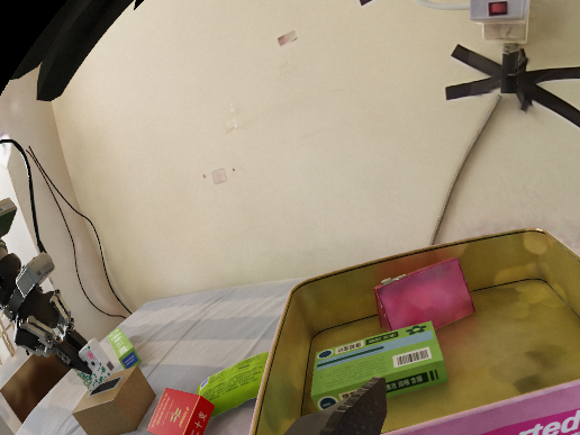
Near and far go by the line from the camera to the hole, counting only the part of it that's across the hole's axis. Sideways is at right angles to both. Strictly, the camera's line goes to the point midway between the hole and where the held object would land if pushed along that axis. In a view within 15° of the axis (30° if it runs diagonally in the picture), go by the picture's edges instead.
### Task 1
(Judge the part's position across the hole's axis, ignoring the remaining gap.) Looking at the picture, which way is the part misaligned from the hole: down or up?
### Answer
Up
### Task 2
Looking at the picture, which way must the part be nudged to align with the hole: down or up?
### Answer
Down
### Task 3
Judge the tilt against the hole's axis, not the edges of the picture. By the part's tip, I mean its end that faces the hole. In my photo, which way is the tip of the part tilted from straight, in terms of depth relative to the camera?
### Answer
Toward the camera
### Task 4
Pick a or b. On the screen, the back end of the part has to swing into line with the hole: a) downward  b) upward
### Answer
b
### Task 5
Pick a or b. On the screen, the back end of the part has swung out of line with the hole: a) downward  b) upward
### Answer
a
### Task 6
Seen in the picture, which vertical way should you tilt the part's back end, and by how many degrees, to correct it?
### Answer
Up, 6°
